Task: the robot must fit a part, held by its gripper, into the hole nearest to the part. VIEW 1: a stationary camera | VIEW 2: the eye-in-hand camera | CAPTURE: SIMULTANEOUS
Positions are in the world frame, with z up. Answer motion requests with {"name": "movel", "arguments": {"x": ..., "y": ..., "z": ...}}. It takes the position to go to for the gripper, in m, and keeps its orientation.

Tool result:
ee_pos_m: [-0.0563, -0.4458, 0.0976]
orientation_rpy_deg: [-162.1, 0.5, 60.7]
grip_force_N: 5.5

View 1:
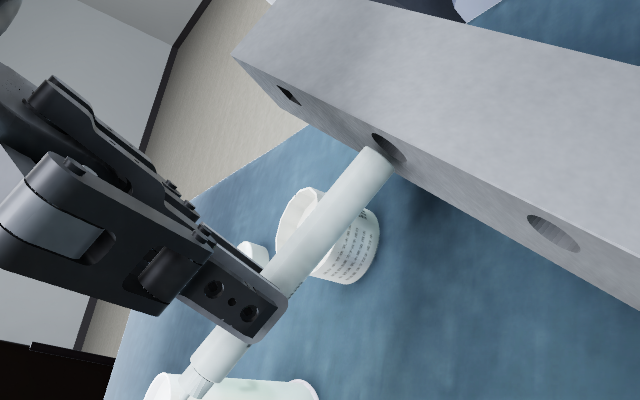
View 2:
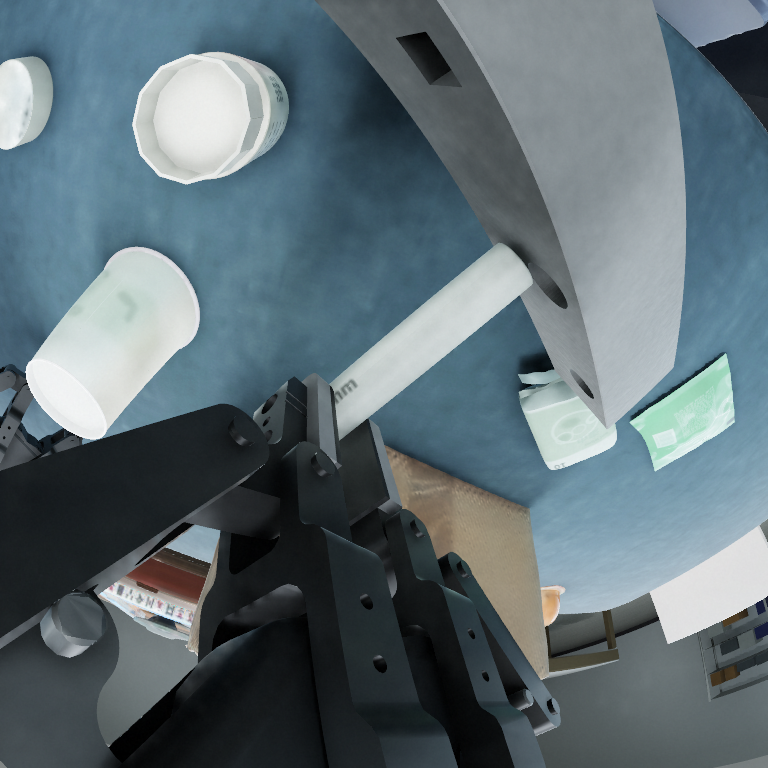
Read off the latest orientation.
[-162.1, 0.5, 60.7]
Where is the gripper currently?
[-0.0563, -0.4458, 0.0976]
